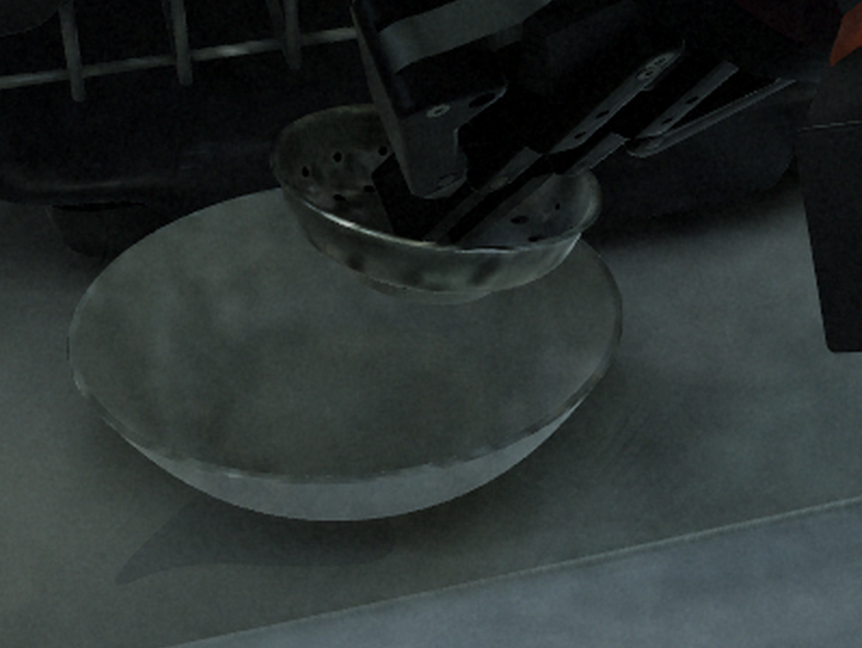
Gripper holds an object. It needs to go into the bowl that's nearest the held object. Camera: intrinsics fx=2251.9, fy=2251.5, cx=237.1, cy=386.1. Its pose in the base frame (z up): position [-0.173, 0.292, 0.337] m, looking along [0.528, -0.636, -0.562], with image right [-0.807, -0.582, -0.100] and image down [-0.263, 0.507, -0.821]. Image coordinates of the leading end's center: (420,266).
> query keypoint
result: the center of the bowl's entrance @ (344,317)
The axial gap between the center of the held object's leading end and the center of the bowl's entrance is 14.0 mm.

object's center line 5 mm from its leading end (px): (423,248)
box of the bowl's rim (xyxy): [81, 185, 612, 475]
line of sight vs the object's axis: 63.5°
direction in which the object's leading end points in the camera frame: [-0.11, 0.86, 0.50]
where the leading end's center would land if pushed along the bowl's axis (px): (423,315)
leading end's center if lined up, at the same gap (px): (340,269)

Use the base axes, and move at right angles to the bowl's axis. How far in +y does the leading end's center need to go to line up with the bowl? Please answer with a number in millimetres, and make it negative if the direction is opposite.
+9.6

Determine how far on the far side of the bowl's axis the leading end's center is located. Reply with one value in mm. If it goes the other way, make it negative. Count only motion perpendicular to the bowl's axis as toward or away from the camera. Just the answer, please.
-1.9

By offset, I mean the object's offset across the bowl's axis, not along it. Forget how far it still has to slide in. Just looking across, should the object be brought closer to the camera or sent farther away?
farther away

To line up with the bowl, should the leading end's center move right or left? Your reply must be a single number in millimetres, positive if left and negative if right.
+19.5

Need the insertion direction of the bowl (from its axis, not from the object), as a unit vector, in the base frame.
[0.00, 0.00, -1.00]

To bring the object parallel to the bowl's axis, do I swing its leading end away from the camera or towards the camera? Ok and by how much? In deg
away, 4.3°

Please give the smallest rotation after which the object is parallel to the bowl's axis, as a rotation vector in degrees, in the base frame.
[-10, 7, 0]

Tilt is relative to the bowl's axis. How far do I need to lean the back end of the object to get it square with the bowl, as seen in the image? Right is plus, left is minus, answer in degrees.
-11.9°

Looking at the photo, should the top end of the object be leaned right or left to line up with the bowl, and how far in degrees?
Left, 11.9°
